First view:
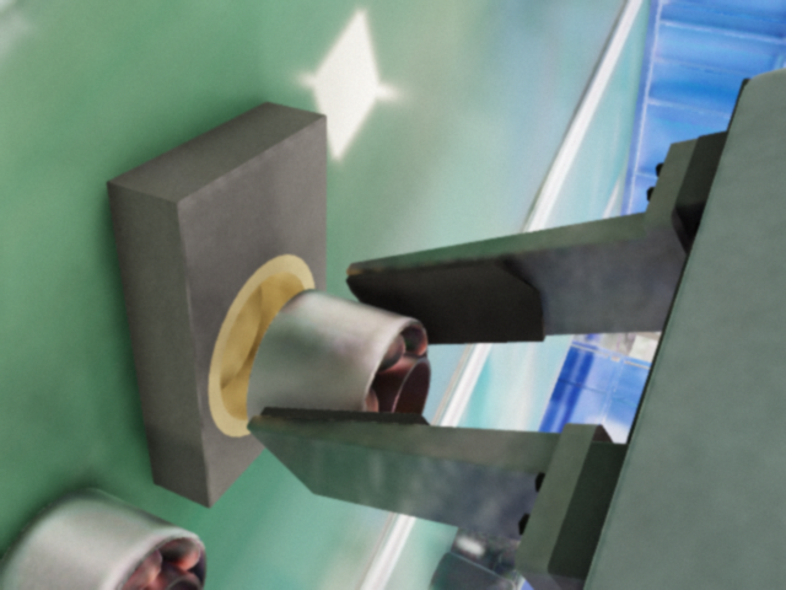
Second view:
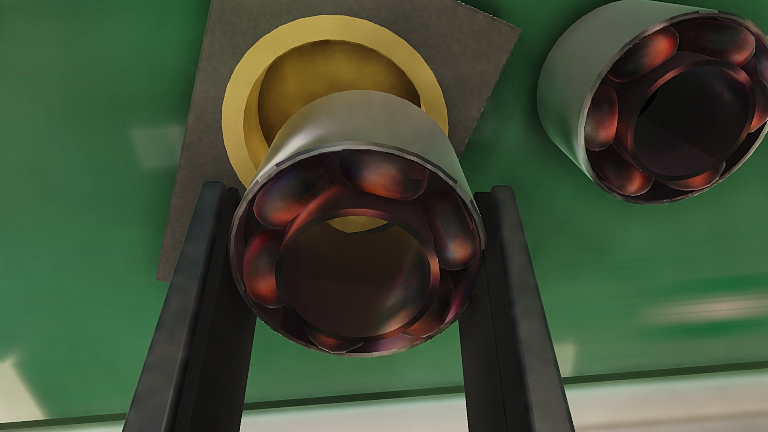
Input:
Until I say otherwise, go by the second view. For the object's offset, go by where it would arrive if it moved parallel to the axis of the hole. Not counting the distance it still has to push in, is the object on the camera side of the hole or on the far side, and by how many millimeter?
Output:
On the far side, 6 mm.
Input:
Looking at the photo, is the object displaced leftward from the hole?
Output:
No
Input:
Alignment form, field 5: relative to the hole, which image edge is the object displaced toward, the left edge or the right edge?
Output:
Right edge
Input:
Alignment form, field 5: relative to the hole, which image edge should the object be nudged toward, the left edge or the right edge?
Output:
Left edge
